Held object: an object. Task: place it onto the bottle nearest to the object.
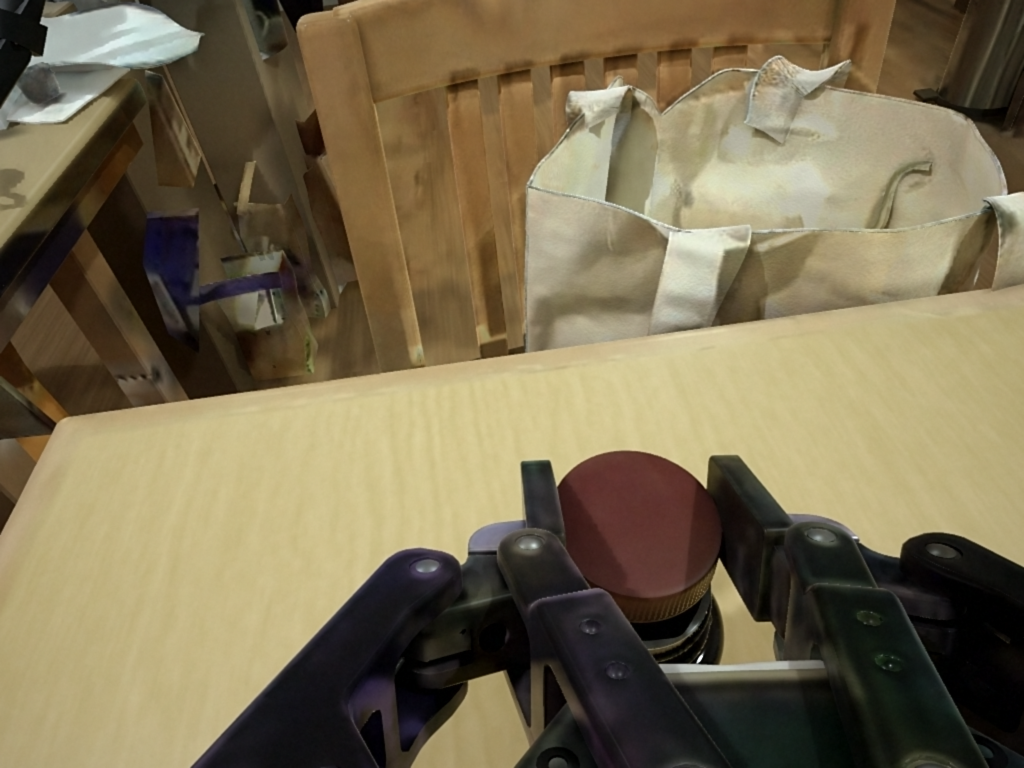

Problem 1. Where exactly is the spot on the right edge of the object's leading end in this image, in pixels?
[716, 555]
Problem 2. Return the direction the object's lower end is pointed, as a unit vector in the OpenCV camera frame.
[0.01, 0.69, 0.73]
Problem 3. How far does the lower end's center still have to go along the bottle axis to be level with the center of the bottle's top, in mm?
7 mm
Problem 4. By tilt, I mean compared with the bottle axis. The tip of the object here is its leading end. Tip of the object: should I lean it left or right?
Right.
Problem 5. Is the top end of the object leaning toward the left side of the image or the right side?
Right side
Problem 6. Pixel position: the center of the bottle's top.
[637, 578]
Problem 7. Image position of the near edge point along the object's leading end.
[622, 621]
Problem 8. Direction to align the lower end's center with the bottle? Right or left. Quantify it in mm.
3 mm right
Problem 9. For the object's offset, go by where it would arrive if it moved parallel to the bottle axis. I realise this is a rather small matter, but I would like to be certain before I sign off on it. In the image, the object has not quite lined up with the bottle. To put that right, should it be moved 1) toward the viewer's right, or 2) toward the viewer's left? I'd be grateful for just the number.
1
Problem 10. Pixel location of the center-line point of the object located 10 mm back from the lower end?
[634, 519]
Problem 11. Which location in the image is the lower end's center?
[629, 541]
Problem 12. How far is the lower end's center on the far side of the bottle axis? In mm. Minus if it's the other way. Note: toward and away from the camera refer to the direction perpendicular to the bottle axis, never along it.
+6
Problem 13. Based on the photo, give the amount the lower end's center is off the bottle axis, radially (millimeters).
7
